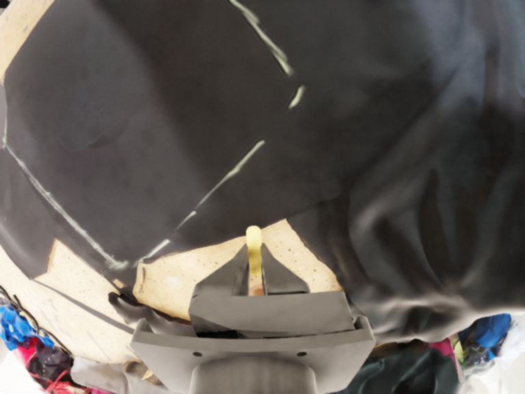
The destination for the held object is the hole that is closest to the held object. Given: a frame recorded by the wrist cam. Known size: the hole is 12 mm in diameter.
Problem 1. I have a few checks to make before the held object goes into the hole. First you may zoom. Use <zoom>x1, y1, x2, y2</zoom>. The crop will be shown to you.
<zoom>210, 230, 310, 330</zoom>
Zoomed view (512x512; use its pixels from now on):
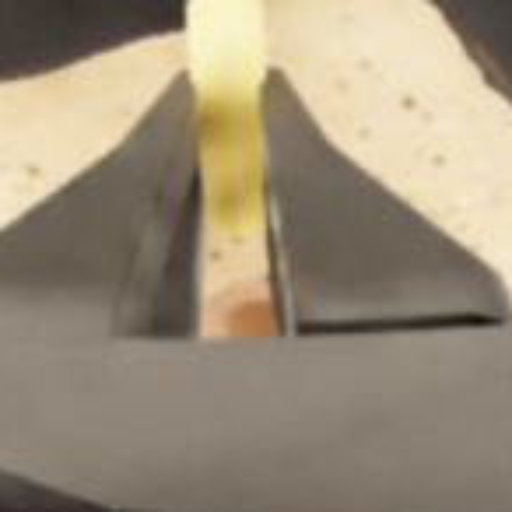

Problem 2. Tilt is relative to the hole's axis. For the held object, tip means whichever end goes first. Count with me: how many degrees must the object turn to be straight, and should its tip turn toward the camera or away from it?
9.4 degrees, away from the camera.

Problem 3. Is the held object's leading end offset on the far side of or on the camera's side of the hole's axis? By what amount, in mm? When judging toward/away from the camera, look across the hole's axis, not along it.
2 mm to the far side
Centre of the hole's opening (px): (259, 327)
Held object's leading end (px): (237, 227)
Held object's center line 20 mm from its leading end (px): (230, 110)
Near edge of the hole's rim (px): (261, 356)
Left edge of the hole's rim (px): (220, 330)
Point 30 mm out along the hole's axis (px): (251, 188)
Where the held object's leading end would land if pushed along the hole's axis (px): (244, 322)
